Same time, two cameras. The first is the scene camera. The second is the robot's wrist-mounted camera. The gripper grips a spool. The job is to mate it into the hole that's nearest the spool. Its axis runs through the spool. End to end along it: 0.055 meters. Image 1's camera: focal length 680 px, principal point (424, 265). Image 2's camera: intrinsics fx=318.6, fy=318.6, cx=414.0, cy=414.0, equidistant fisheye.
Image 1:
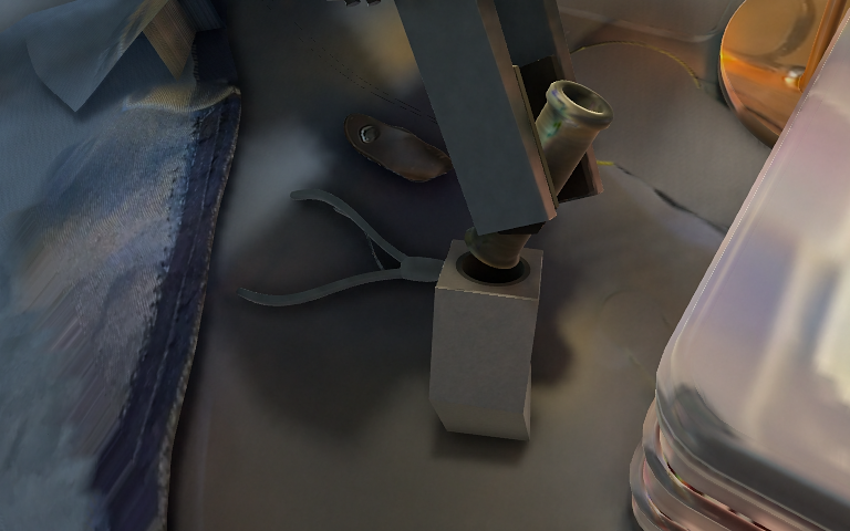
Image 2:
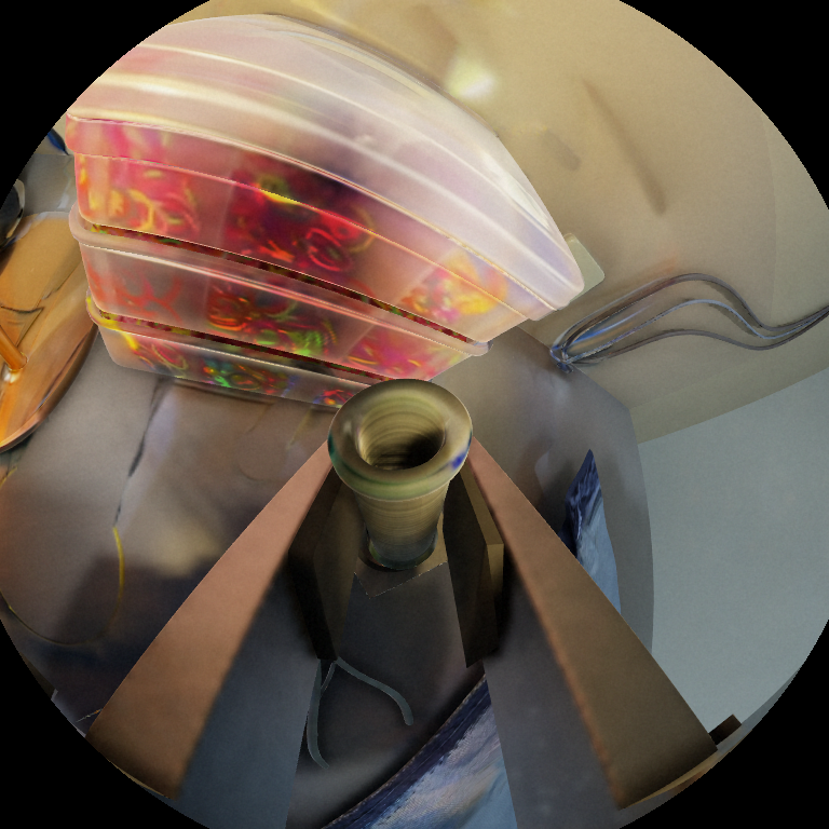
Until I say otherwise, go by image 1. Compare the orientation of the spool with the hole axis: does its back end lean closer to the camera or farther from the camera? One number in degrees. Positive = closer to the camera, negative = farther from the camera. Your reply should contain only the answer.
+8
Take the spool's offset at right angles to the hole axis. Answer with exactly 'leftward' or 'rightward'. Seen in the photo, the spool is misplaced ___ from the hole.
leftward
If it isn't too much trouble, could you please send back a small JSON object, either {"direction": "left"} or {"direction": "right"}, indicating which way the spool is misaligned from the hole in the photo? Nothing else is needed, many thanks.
{"direction": "left"}
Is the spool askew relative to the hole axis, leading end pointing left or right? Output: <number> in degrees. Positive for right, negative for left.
-20
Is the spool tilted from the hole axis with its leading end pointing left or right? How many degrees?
Left, 20°
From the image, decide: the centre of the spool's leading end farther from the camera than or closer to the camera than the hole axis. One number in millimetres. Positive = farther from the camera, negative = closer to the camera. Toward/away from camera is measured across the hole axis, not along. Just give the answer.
-2.7
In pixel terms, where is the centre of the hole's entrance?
(493, 266)
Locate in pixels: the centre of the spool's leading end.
(492, 246)
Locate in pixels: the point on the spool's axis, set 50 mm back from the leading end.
(570, 109)
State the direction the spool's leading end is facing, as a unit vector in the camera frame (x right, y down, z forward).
[-0.37, 0.73, 0.58]
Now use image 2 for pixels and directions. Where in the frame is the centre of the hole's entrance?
(392, 535)
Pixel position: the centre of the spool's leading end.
(402, 537)
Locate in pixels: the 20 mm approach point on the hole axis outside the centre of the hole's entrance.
(393, 546)
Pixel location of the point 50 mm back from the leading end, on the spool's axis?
(392, 457)
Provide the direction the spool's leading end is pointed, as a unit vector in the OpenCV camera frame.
[0.00, 0.58, 0.82]
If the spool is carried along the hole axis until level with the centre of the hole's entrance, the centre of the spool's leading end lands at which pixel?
(401, 533)
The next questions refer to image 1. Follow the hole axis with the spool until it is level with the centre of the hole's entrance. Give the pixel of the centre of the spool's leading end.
(489, 270)
